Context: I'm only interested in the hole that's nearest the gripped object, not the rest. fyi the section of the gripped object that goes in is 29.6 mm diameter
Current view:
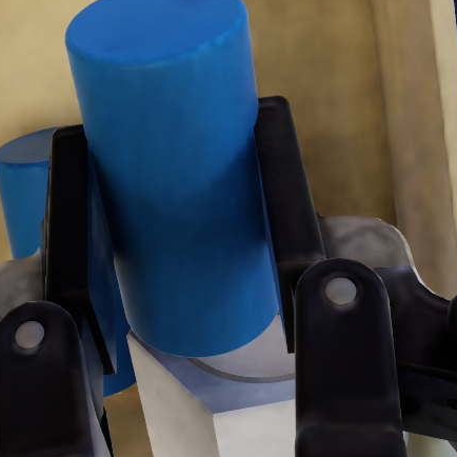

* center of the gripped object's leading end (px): [202, 301]
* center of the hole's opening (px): [262, 308]
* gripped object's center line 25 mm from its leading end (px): [184, 194]
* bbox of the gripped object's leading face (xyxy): [126, 249, 281, 361]
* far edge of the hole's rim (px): [251, 252]
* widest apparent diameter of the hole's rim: 179 px
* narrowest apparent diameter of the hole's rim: 125 px
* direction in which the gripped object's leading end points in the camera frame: [0.17, 0.88, 0.45]
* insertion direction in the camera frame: [0.17, 0.88, 0.44]
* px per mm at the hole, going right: 5.2
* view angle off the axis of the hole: 47 degrees
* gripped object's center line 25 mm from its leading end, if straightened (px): [184, 193]
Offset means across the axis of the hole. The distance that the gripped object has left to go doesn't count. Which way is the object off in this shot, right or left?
It's off to the left.
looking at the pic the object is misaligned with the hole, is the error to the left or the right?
to the left
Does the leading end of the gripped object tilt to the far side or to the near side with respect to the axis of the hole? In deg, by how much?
1 degree to the far side
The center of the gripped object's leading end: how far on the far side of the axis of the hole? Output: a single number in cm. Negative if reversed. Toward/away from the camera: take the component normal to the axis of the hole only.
-0.39
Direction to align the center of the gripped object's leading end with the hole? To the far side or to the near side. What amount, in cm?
0.39 cm to the far side
